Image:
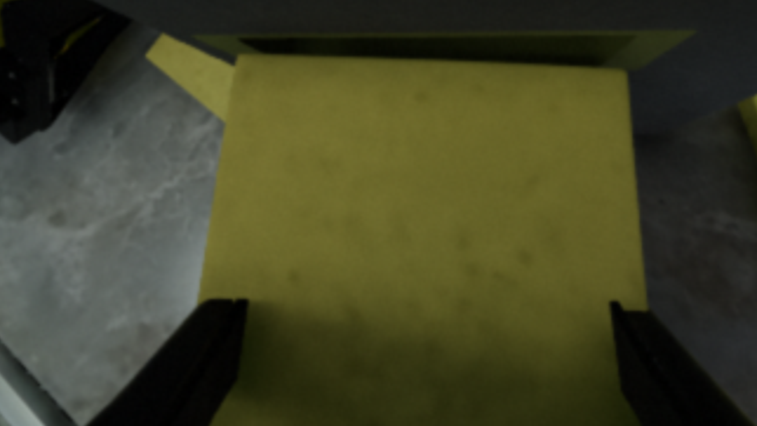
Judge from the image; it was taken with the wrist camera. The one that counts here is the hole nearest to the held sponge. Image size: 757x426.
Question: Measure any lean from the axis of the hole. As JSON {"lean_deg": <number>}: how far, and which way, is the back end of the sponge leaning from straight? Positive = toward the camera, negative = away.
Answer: {"lean_deg": 2.6}

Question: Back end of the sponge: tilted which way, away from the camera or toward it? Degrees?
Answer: Toward the camera, 2.6°

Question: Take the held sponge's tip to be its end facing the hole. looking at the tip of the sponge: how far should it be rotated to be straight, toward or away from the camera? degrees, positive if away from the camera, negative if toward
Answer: -2.6°
